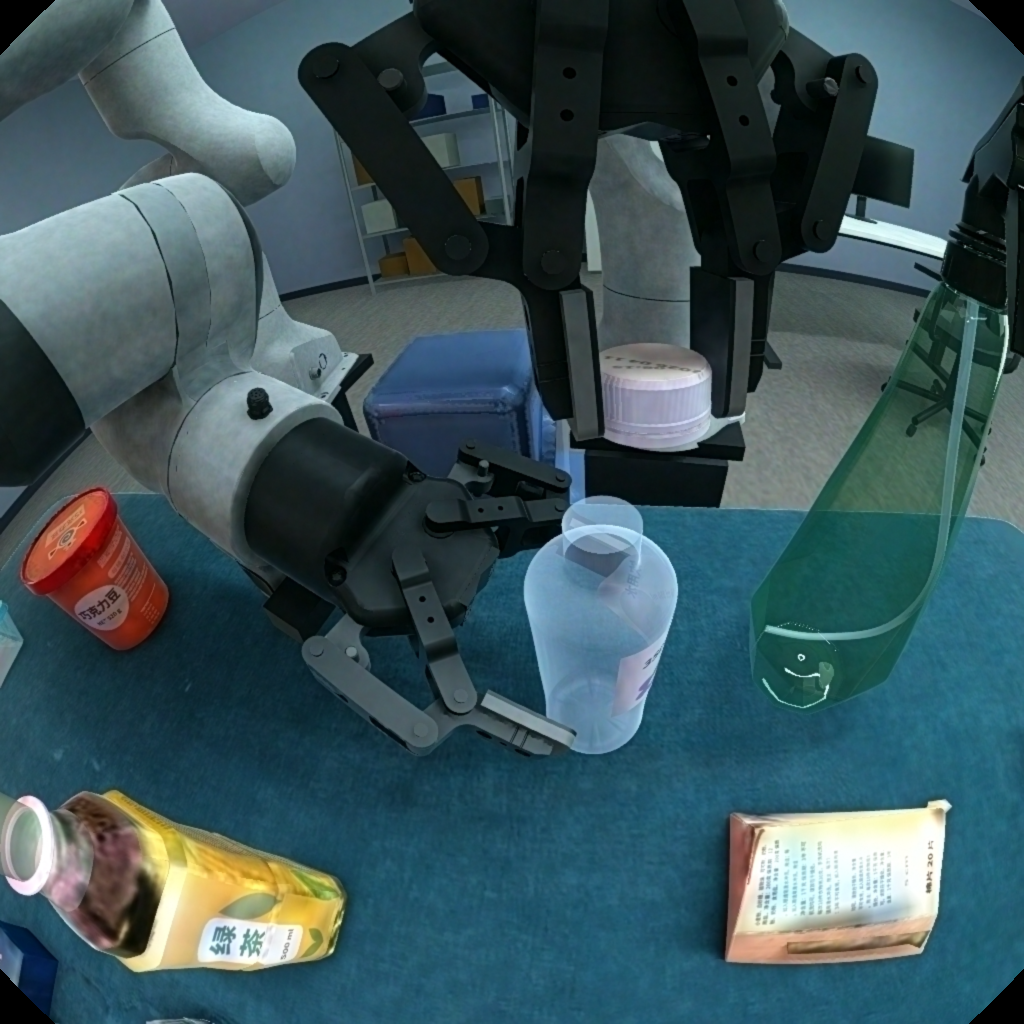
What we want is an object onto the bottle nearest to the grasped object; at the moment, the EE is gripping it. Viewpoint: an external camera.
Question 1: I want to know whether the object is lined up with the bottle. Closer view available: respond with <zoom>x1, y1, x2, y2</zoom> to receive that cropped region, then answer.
<zoom>470, 350, 790, 670</zoom>
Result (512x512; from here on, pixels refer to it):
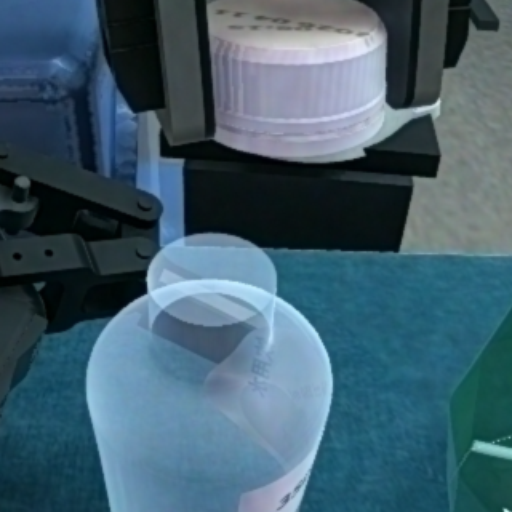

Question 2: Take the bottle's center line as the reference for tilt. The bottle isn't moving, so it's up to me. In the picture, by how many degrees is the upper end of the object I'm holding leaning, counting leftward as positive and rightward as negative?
3°

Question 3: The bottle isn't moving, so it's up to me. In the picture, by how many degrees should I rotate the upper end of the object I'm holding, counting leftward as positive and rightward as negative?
-3°

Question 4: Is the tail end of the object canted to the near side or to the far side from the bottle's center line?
Far side

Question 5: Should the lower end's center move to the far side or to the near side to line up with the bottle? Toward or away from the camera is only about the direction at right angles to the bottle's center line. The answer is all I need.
Near side

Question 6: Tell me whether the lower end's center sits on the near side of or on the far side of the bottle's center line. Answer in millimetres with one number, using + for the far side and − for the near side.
+8

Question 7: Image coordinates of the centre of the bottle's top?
[211, 276]

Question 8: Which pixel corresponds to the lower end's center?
[288, 110]

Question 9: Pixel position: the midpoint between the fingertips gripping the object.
[290, 67]

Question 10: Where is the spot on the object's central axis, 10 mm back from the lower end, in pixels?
[287, 56]

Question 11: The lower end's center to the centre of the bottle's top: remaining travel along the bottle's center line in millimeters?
33 mm

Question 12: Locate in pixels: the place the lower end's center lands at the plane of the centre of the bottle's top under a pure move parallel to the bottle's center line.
[277, 251]

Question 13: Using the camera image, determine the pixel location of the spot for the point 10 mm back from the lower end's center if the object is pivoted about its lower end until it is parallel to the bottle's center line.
[291, 59]
